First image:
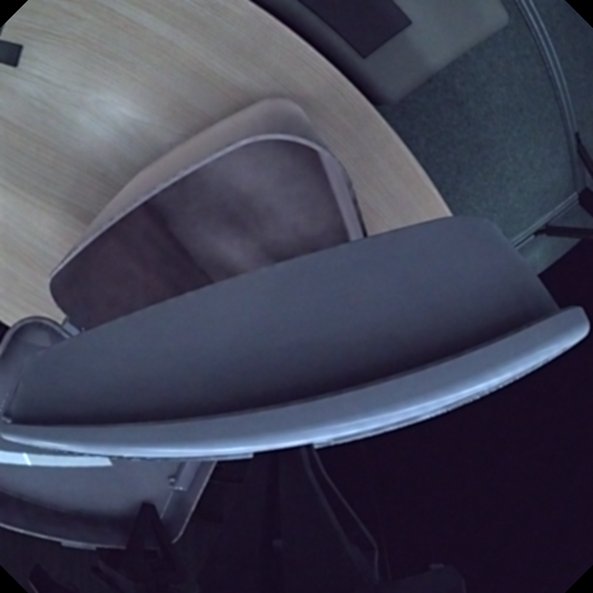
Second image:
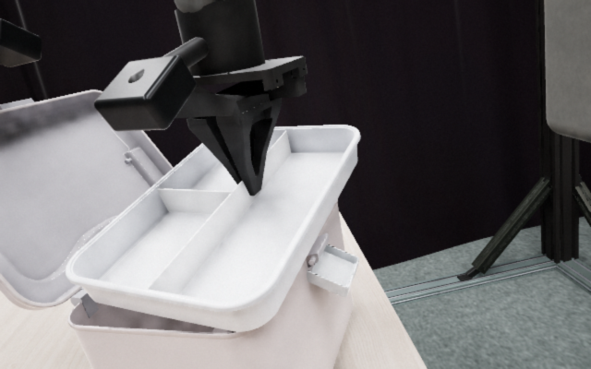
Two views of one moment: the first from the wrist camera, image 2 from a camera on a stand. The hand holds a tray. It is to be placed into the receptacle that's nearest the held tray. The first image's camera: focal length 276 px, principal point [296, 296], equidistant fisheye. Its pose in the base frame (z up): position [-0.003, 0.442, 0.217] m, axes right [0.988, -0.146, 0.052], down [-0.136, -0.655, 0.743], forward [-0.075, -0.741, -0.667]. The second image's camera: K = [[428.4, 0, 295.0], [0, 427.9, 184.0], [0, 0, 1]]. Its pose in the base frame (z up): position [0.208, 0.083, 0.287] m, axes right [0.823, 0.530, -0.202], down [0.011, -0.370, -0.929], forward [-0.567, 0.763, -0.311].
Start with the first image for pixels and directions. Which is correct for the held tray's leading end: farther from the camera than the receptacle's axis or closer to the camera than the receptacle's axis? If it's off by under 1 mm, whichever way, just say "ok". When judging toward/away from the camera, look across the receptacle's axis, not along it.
closer
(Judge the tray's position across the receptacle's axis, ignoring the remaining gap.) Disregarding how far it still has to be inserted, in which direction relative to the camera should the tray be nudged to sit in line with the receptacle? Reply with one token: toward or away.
away
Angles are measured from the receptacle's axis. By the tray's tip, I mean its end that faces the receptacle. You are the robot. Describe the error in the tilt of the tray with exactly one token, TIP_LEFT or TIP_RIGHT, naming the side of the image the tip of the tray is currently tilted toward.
TIP_LEFT
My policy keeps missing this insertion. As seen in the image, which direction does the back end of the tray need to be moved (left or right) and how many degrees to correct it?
Left, 7 degrees
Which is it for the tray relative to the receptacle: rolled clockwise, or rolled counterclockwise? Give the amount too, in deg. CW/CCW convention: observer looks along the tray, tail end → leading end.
6 degrees clockwise
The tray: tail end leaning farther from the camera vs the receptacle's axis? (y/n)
yes
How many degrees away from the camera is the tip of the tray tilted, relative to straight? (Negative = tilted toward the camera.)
-9°
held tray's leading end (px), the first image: [293, 396]
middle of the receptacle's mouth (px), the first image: [254, 362]
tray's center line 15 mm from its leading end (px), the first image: [298, 424]
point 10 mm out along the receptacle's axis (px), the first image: [254, 378]
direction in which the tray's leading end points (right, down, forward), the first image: [-0.17, -0.83, 0.53]
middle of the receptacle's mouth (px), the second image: [223, 245]
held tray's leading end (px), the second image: [240, 217]
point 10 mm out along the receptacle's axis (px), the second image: [220, 234]
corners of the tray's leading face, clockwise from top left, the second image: [78, 301], [227, 155], [362, 154], [264, 339]
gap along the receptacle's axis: 24.6 mm
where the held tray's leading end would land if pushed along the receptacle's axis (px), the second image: [247, 244]
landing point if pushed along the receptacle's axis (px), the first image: [291, 355]
